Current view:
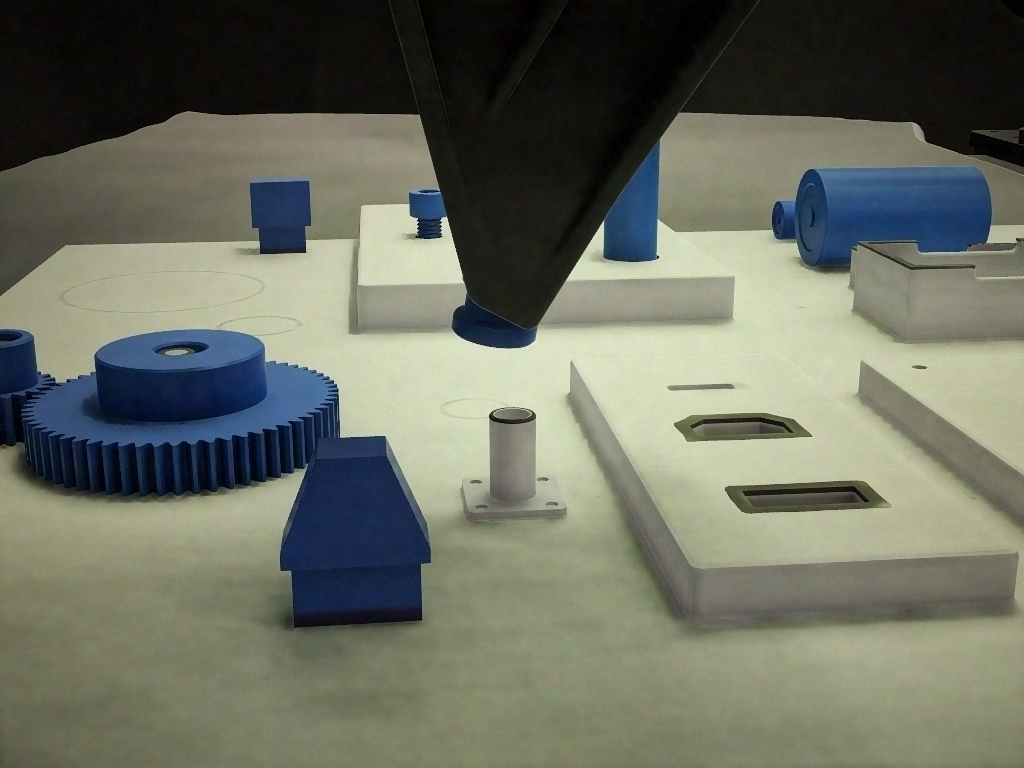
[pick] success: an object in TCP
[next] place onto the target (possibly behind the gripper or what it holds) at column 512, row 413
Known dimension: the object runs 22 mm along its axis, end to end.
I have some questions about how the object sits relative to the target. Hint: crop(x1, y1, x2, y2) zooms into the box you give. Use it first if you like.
crop(420, 310, 580, 470)
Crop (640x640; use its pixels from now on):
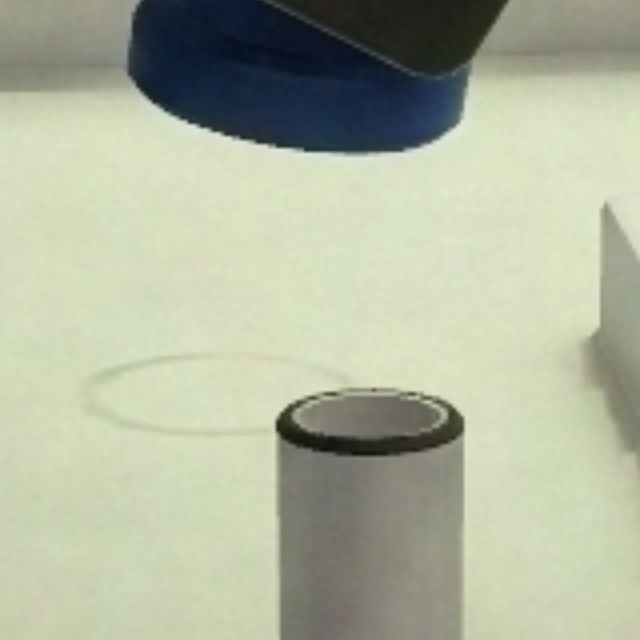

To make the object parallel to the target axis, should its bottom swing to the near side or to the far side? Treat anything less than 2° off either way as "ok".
near side

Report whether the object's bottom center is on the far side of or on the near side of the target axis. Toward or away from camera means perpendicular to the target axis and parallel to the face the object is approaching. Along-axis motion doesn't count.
near side

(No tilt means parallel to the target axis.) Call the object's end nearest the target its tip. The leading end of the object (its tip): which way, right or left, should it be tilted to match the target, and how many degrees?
Right, 9°

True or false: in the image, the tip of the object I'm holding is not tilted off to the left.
False

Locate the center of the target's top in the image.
[370, 414]

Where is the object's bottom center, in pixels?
[293, 99]

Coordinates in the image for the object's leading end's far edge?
[295, 48]

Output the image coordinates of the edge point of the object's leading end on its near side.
[290, 153]

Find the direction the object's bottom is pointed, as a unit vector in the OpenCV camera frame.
[-0.15, 0.93, 0.34]

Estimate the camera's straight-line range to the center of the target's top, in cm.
22.8 cm

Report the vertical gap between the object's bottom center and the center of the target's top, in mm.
14.8 mm

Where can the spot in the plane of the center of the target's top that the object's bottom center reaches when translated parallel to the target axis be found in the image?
[295, 427]
